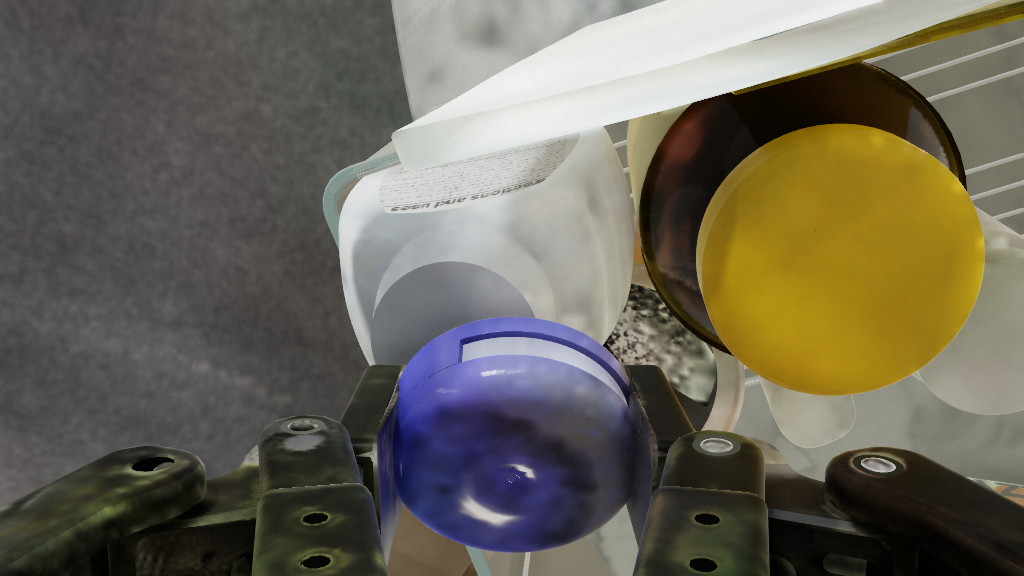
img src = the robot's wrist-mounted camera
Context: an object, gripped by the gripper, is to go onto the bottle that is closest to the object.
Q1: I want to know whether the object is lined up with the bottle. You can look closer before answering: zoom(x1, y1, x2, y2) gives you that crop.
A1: zoom(220, 66, 730, 576)
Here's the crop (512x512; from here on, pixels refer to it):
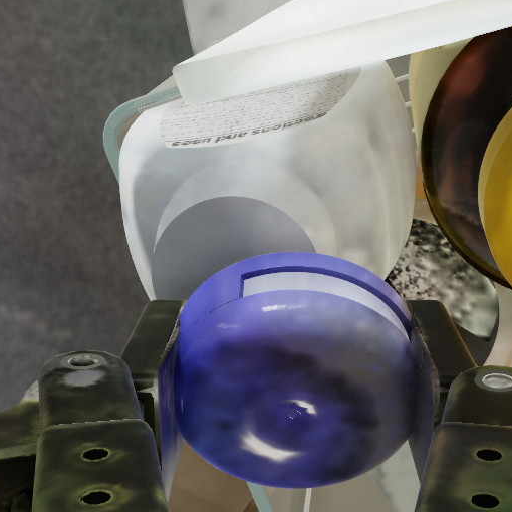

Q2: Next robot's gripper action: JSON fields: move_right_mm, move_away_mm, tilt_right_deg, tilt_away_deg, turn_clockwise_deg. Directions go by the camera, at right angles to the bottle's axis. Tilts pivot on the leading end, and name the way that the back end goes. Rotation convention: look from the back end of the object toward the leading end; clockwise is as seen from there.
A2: {"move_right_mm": -13.1, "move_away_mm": -3.7, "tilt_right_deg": -8, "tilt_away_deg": -15, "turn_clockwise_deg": 0}

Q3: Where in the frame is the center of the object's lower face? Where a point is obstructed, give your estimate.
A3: (295, 346)

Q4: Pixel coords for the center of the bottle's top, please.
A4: (235, 278)

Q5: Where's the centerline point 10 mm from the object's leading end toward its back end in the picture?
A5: (294, 389)

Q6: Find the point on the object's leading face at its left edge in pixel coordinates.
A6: (176, 324)

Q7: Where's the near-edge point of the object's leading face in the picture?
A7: (329, 254)

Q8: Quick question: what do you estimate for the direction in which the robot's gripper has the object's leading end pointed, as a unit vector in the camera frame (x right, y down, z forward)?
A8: [0.01, -0.58, 0.81]

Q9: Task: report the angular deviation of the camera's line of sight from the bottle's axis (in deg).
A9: 24

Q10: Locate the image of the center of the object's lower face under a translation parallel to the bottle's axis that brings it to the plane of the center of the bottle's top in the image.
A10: (301, 316)
